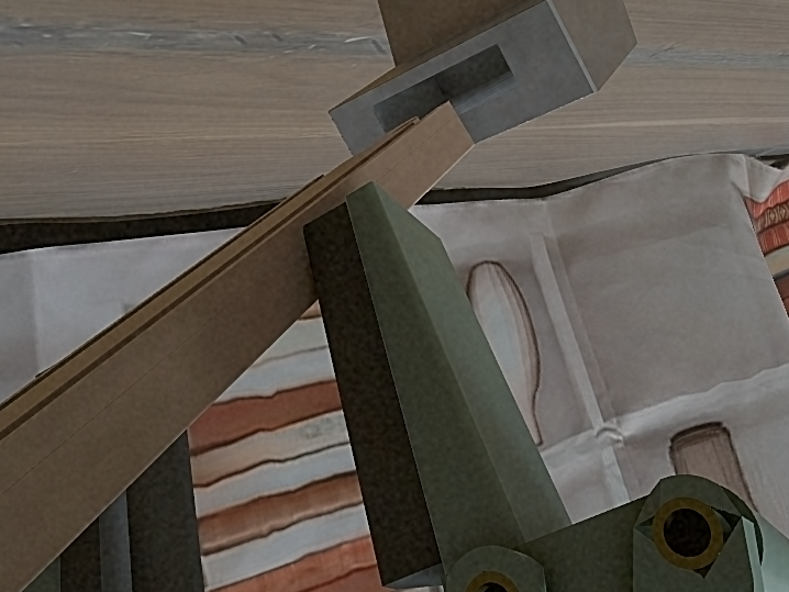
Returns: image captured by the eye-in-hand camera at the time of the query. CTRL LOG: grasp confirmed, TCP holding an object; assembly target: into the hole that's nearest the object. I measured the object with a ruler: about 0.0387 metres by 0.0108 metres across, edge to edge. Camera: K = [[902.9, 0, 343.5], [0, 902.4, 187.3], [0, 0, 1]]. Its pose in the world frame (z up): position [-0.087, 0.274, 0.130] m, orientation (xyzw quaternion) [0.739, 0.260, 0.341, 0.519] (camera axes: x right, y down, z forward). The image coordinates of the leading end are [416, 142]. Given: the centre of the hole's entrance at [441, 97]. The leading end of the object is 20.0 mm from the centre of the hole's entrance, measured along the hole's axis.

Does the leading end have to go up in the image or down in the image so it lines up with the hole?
Up
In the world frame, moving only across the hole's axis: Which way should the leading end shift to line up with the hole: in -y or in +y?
+y
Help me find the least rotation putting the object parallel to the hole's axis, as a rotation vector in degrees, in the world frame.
[3, 2, 5]
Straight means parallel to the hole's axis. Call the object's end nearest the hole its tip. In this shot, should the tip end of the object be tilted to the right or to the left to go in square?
It should be tilted to the right.
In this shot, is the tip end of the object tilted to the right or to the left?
It's tilted to the left.
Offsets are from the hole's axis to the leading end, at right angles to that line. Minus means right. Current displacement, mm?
-2.1 mm
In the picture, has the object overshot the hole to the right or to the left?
It has overshot to the right.
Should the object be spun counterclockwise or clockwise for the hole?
Clockwise
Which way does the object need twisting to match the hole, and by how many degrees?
Clockwise, 4.0°
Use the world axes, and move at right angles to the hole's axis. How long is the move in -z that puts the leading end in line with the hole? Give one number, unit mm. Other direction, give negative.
4.2
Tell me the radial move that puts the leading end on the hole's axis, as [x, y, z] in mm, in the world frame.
[-2.1, 0.6, -4.2]
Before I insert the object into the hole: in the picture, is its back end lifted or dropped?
Lifted
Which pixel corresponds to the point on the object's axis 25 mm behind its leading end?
[376, 174]
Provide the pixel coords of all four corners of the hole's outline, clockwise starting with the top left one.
[370, 106], [496, 43], [519, 87], [391, 145]
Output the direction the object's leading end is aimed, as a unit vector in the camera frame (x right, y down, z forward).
[0.41, -0.32, 0.86]
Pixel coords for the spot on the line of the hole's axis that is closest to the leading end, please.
[408, 123]
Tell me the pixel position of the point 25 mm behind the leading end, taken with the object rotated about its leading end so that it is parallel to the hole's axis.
[368, 182]
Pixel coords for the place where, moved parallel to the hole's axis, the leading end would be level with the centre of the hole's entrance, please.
[448, 114]
